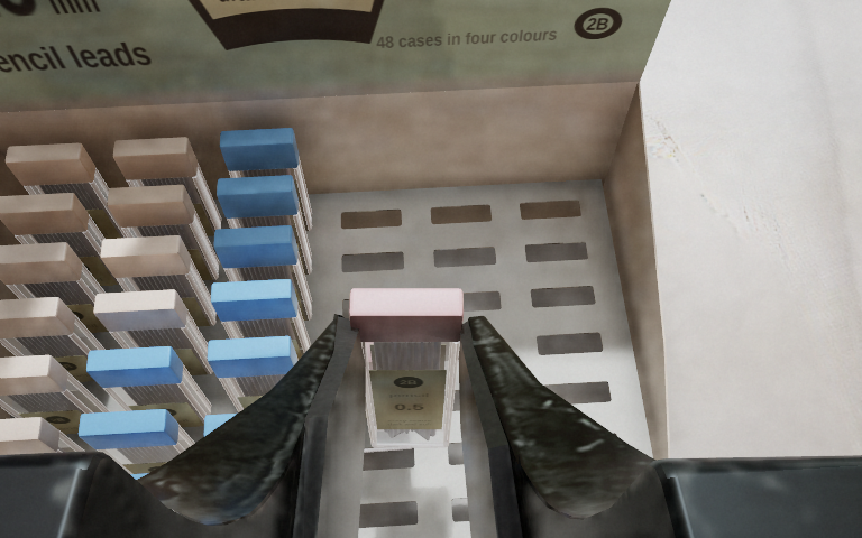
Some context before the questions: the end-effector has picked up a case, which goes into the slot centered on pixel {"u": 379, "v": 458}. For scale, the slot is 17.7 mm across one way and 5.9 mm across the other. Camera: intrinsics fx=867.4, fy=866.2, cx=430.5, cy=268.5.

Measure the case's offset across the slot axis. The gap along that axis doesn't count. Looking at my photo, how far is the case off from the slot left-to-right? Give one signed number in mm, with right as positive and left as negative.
+8 mm
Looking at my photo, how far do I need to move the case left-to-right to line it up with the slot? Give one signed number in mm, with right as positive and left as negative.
-8 mm
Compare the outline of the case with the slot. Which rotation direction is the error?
Clockwise
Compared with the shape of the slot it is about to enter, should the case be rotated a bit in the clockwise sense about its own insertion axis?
No
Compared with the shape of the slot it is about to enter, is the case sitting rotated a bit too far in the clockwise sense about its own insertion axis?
Yes
